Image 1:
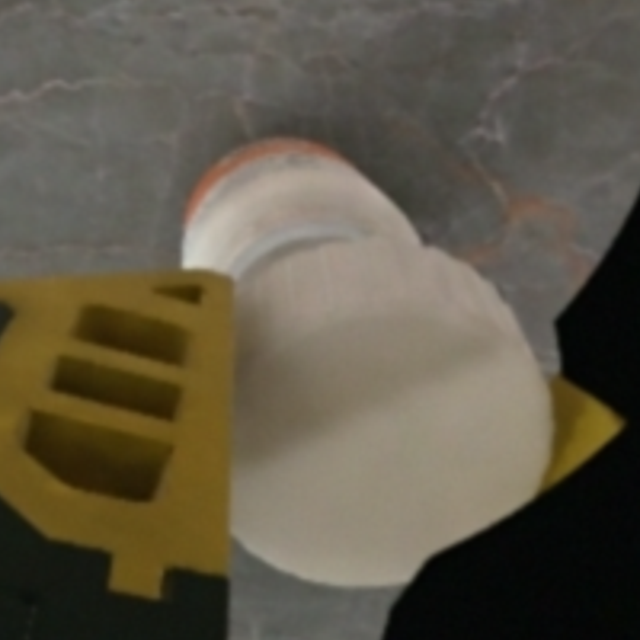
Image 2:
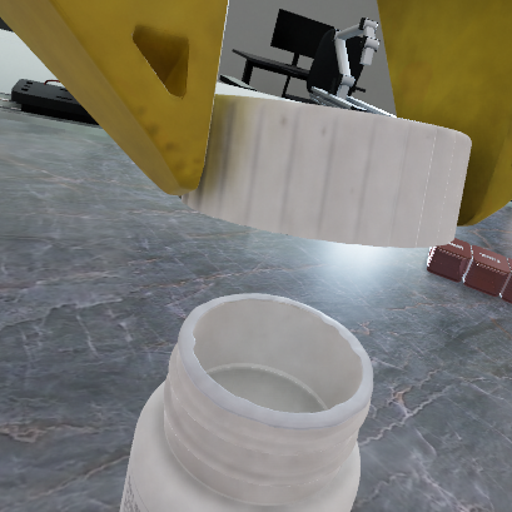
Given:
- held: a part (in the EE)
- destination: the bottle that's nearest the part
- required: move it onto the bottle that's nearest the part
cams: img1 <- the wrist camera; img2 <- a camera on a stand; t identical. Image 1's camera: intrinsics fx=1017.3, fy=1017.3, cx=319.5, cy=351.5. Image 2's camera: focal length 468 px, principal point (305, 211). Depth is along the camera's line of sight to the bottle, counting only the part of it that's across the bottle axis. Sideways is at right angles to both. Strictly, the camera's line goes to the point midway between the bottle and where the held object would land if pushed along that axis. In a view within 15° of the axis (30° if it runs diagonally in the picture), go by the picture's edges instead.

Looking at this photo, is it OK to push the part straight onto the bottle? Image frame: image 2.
No. Swing the part's back end 9° right and 10° toward the camera, pivoting on its leading end. Shift the part 0.9 mm right and 2.5 mm away from the camera. Then guide it straight on.
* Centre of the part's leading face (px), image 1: (363, 388)
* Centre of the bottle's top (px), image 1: (322, 336)
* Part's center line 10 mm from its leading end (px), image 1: (374, 432)
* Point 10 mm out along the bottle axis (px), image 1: (329, 356)
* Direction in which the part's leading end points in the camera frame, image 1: [-0.08, -0.50, 0.86]
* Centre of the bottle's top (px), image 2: (279, 345)
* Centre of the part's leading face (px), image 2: (316, 212)
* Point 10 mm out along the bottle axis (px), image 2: (294, 298)
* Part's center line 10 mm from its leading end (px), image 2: (326, 148)
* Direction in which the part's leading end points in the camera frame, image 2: [-0.15, 0.98, 0.15]
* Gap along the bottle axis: 27.1 mm
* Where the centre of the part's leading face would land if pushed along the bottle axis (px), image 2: (272, 352)
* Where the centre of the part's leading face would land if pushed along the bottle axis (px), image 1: (338, 329)
